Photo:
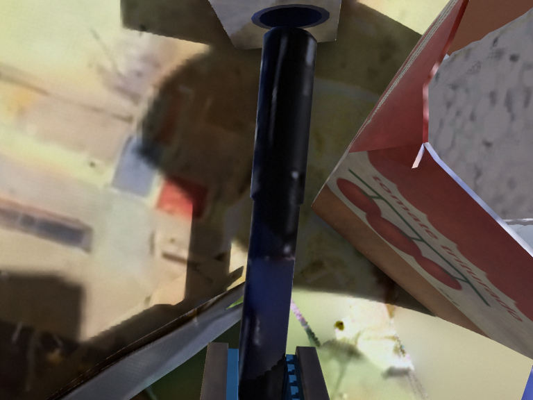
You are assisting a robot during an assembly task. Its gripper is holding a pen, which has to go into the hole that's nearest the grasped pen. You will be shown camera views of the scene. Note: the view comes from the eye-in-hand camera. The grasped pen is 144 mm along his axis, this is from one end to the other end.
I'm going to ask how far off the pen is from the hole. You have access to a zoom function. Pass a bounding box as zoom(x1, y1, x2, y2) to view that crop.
zoom(150, 0, 460, 310)
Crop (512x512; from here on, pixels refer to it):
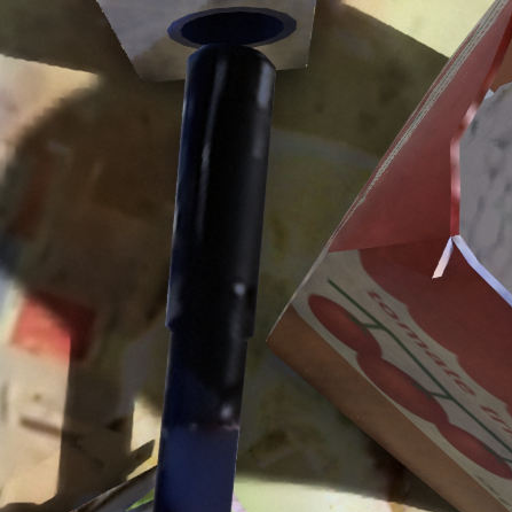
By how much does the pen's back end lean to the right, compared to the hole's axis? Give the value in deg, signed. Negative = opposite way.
-8.5
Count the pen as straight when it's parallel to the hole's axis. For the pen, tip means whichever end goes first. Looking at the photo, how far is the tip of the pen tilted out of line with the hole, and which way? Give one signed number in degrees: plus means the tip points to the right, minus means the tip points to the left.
8.5°
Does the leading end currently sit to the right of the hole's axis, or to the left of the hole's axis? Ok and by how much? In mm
0 mm
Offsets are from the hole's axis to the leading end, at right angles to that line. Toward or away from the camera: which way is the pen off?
Toward the camera
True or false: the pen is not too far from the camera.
True
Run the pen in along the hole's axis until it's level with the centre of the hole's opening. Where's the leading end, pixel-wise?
(230, 15)
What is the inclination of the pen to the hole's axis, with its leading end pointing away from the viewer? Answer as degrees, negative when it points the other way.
+1.3
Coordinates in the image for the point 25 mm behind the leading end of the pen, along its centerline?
(219, 189)
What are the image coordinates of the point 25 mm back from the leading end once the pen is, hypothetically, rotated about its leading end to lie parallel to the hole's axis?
(239, 190)
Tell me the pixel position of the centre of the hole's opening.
(232, 30)
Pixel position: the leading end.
(232, 53)
